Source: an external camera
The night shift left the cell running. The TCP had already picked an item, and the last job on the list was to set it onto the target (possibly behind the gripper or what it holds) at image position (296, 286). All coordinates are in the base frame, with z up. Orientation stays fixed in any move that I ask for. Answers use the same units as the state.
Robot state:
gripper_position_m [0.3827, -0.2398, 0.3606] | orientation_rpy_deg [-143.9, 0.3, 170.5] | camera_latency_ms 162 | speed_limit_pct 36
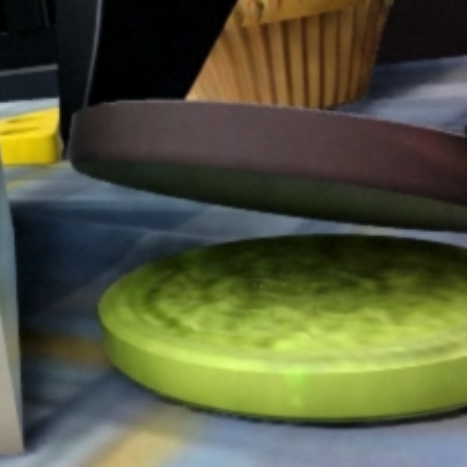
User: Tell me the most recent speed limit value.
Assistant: 36%

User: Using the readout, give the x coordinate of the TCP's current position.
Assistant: 0.3827 m
